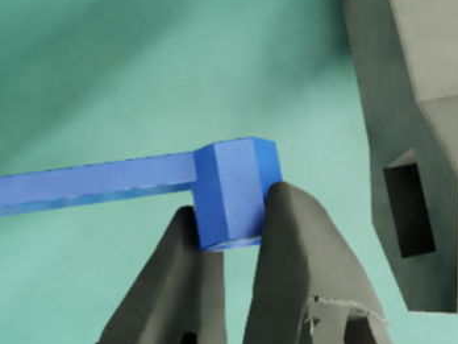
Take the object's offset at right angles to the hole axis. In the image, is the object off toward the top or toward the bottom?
Top

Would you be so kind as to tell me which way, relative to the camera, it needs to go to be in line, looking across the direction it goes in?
Toward the camera
